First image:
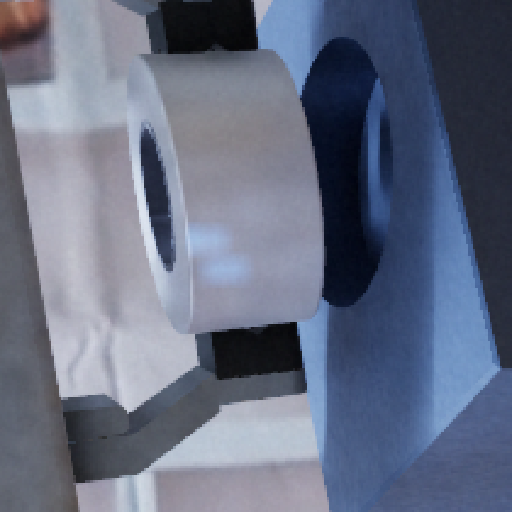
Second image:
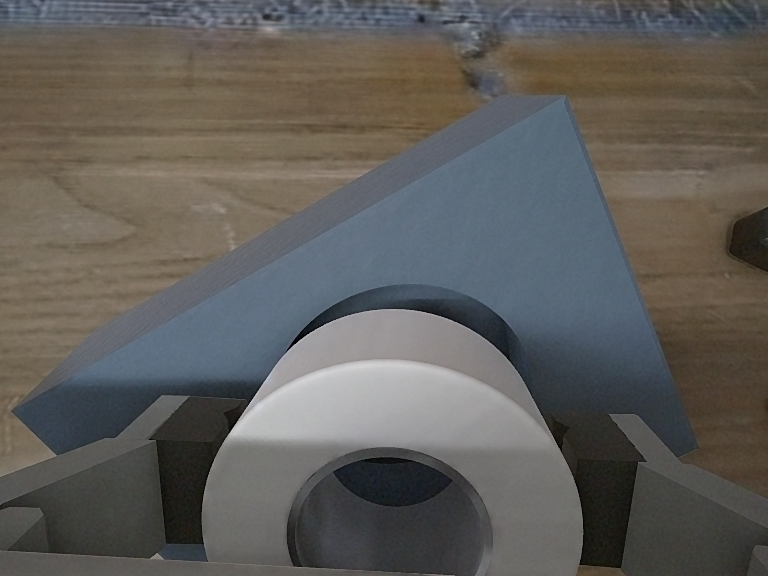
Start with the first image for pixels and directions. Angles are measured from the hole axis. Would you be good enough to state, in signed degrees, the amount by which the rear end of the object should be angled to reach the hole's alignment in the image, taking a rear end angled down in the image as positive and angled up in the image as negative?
-8°

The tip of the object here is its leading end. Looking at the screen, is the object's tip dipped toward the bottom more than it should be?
No

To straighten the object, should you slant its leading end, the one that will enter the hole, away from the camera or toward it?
away

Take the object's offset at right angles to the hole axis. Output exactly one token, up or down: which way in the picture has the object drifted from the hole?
down

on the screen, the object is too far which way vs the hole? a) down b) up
a

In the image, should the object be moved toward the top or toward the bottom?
Top

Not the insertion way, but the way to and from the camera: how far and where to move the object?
1.1 mm farther from the camera

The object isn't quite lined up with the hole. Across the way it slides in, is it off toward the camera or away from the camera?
toward

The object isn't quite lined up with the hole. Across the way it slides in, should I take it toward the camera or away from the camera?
away
